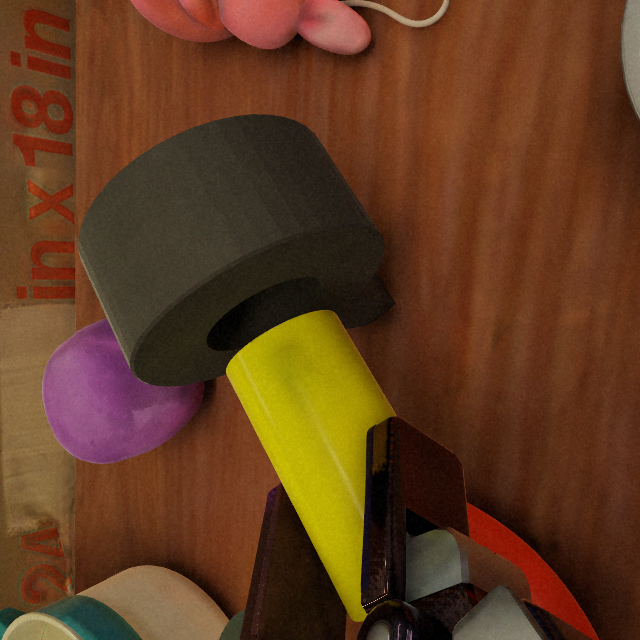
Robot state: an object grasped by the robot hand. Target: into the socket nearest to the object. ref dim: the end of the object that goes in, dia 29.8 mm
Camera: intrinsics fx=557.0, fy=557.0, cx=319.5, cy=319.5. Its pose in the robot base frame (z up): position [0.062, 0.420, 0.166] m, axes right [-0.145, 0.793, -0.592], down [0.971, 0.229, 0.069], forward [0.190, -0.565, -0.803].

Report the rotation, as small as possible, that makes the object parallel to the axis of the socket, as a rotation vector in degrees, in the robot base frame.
[0, 0, 0]

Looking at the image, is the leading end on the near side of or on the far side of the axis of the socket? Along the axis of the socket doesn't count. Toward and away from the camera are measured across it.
far side

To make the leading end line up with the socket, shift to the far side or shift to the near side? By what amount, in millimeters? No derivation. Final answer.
1.7 mm to the near side

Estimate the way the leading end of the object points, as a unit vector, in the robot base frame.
[-0.68, -0.73, 0.00]

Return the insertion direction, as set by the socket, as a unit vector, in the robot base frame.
[-0.68, -0.73, 0.00]

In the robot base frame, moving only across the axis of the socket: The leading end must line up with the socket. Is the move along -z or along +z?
+z
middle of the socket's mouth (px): (266, 315)
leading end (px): (282, 343)
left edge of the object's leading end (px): (226, 374)
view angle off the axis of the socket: 70 degrees
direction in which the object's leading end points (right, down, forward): [-0.48, -0.83, 0.28]
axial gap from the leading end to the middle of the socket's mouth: 7.5 mm
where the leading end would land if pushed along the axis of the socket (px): (267, 317)
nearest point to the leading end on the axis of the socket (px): (281, 342)
